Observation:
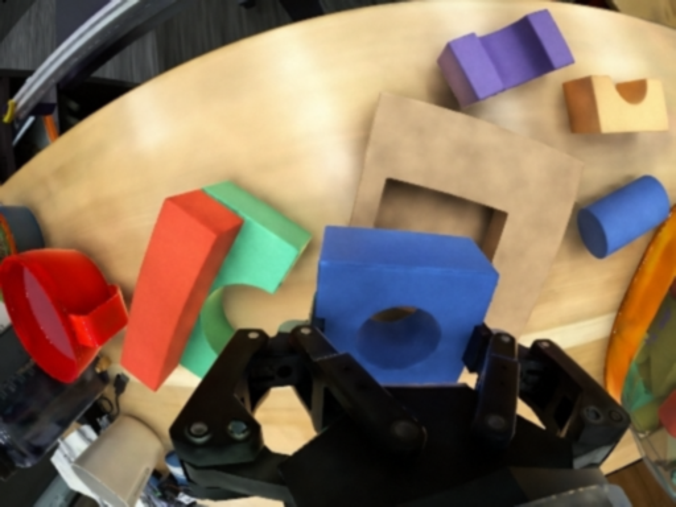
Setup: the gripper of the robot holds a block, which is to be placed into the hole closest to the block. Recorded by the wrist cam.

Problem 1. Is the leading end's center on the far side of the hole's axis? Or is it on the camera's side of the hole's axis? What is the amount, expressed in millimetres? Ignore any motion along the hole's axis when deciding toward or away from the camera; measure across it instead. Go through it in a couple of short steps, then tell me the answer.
Leading end at (390, 294), hole at (431, 256)
Gap along the axis ≈ 22.5 mm
Pushed straight in, it lands at (389, 278)
Its miss has a component of 10.7 px away from the camera
Scale that way ≈ 1.55 px/mm
Offset = 10.7 / 1.55 = 6.9 mm
So: 6.9 mm to the far side
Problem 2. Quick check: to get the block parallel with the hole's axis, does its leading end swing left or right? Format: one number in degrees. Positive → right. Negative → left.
3
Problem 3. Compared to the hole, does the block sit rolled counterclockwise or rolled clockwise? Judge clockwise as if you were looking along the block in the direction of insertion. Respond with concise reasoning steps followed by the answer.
Across its leading end, its midline runs from (320, 290) to (455, 297)
Matched to the hole, that would run from (321, 282) to (452, 304)
So it's rolled about 8° counterclockwise
So: Counterclockwise
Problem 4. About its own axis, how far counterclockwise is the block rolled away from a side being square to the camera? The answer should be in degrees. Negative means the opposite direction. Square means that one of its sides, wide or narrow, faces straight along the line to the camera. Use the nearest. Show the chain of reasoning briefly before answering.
Across its leading end, its midline runs from (320, 290) to (455, 297)
Square to the camera, that would run from (323, 308) to (457, 279)
So it's rolled about 18° clockwise
So: -18
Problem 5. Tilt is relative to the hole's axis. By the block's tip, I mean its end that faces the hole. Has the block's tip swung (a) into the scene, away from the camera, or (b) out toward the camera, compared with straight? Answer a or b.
b
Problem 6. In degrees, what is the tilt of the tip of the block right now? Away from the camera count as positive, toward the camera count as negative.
-10°
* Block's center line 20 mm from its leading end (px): (394, 317)
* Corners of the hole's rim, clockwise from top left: (385, 176), (509, 212), (466, 323), (354, 298)
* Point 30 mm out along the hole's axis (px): (440, 275)
